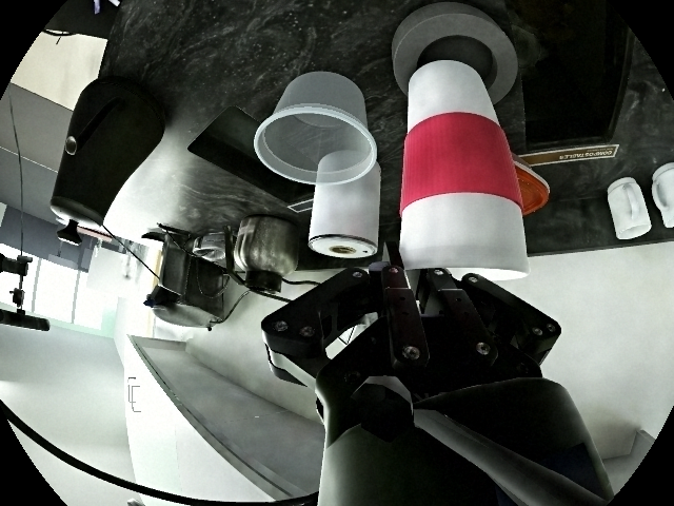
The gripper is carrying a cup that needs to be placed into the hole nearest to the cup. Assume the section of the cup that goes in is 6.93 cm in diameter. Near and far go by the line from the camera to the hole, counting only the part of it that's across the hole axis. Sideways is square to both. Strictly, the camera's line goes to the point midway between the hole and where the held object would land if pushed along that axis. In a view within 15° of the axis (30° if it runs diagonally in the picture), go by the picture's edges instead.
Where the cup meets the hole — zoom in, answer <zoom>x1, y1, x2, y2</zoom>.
<zoom>240, 10, 600, 370</zoom>
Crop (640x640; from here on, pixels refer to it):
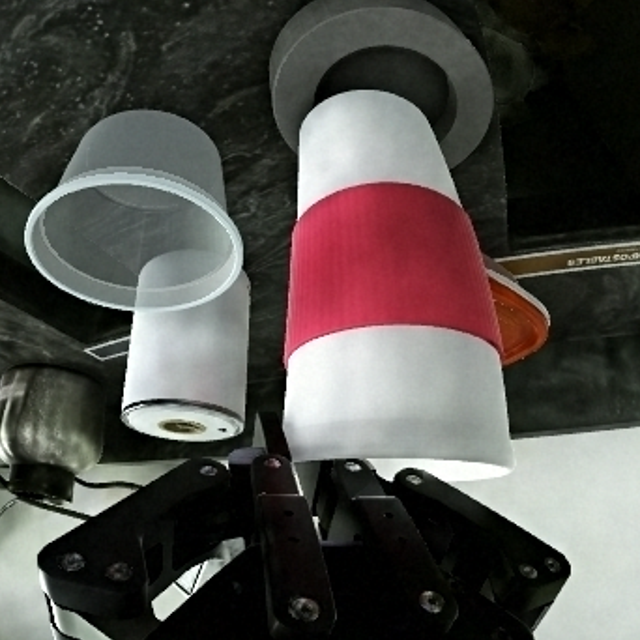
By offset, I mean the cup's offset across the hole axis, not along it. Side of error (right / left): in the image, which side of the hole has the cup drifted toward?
Left
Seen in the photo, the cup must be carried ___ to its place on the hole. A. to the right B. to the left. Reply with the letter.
A
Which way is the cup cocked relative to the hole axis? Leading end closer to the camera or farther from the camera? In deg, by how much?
closer, 5 degrees
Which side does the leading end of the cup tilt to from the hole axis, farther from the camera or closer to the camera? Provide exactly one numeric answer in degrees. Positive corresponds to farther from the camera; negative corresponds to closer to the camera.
-5
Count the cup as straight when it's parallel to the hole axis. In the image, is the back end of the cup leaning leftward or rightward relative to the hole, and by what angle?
Leftward, 3°
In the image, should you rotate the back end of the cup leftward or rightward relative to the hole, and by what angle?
Rightward, 3°
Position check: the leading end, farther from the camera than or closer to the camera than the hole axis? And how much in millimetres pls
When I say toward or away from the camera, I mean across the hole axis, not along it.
farther, 13 mm
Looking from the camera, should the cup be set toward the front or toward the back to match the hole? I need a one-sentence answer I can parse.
It should be set toward the front.
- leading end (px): (366, 139)
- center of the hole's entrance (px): (387, 108)
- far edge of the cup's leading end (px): (380, 181)
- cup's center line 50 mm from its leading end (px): (380, 216)
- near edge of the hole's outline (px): (365, 47)
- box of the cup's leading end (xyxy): [299, 88, 431, 182]
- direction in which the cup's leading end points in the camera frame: [0.09, -0.98, 0.16]
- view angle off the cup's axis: 44 degrees
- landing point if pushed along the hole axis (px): (364, 135)
